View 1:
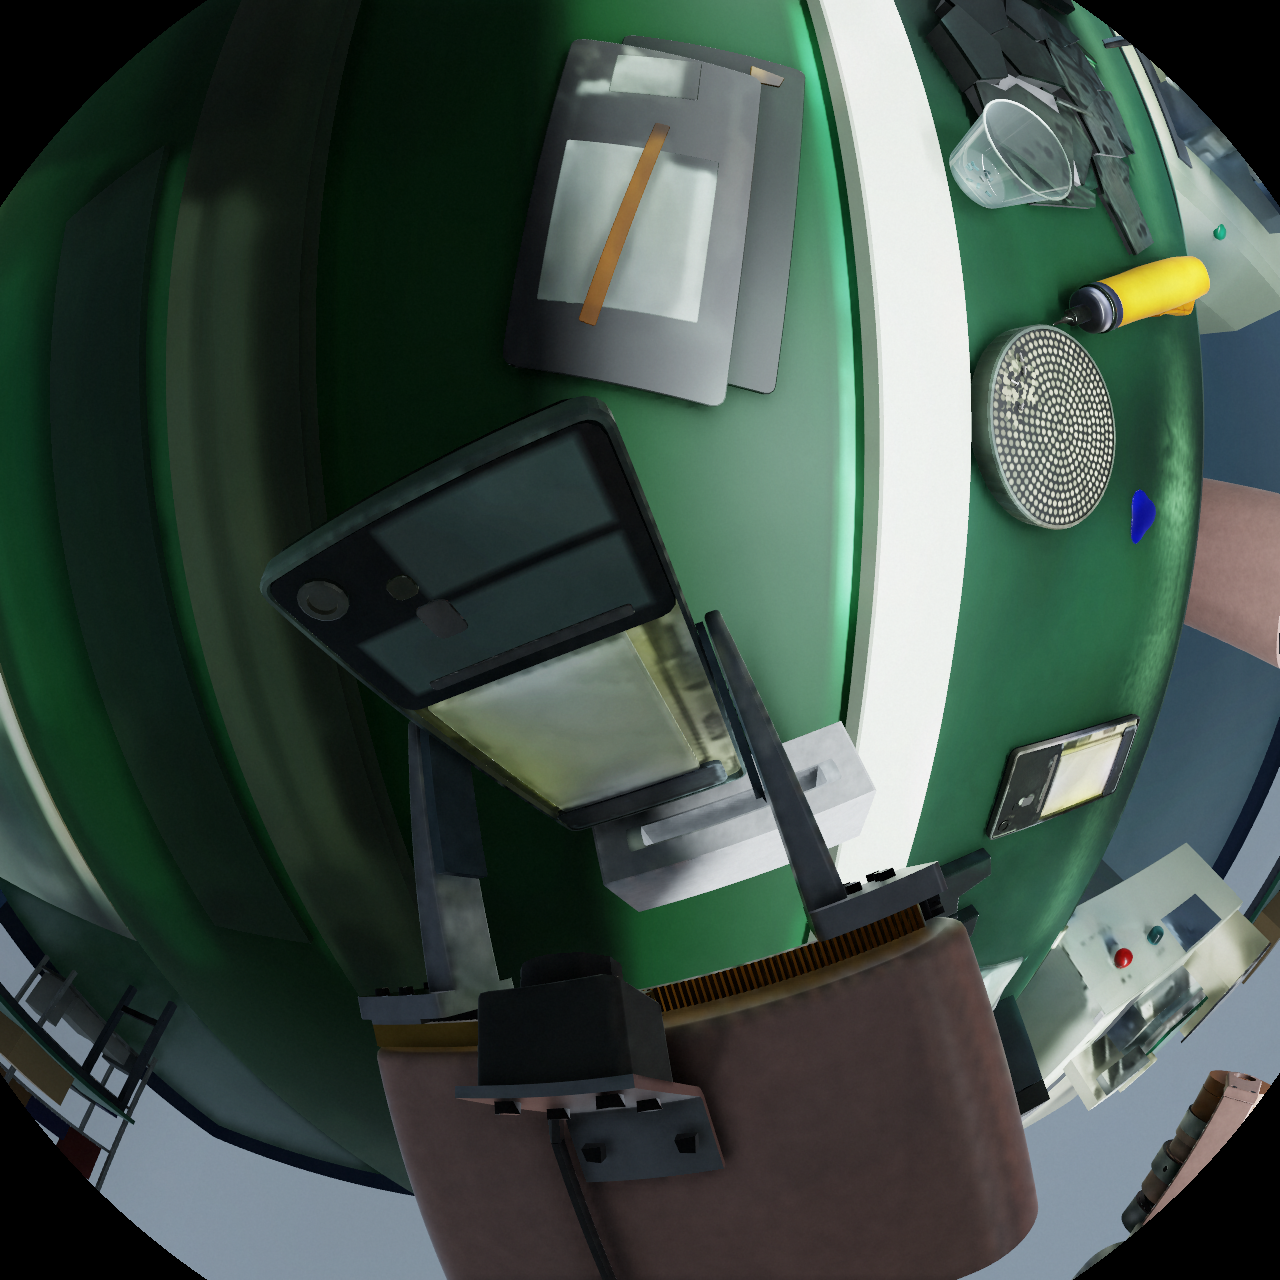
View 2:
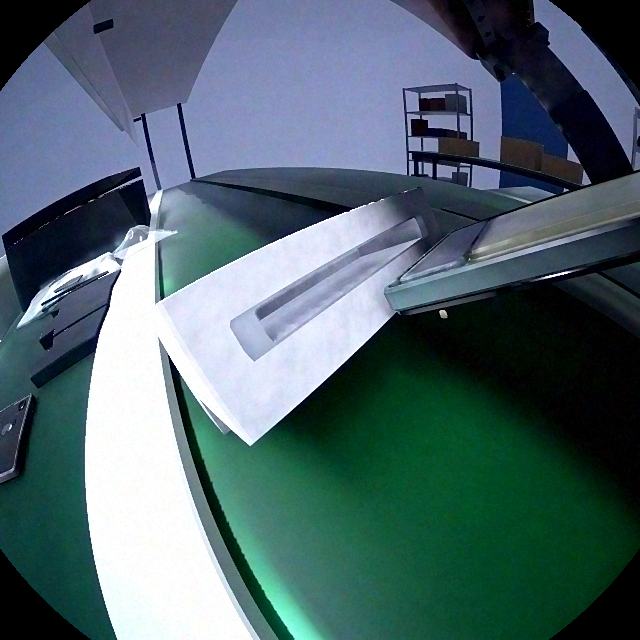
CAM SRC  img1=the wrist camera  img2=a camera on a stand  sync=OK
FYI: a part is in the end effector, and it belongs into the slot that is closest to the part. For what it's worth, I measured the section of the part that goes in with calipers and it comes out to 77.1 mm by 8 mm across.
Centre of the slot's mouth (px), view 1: (734, 806)
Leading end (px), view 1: (656, 798)
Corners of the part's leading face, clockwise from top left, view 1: (572, 815), (739, 760), (745, 777), (575, 832)
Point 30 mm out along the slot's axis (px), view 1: (726, 776)
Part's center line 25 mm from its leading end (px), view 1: (638, 777)
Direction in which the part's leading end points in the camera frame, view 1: [0.30, 0.56, 0.78]
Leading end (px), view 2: (429, 262)
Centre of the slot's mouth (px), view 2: (366, 260)
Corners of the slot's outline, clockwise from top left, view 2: (253, 310), (414, 217), (423, 236), (272, 344)
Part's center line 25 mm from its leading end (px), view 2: (489, 242)
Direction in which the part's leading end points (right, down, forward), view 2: [-0.62, 0.16, 0.77]
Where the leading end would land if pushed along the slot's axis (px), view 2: (420, 264)
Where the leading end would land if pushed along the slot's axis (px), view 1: (658, 801)
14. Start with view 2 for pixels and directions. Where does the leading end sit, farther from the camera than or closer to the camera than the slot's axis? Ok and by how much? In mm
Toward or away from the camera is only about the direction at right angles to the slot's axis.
30.8 mm farther
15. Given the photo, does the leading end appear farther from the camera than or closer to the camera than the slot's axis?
Farther
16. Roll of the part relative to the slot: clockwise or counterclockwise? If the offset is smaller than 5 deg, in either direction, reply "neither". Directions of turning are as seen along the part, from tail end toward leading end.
neither
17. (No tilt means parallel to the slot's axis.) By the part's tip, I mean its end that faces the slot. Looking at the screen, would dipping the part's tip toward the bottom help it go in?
No
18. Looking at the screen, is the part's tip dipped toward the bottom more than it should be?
Yes
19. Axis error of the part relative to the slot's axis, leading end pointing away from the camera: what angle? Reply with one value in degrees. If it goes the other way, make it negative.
-3.6
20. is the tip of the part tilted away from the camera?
no
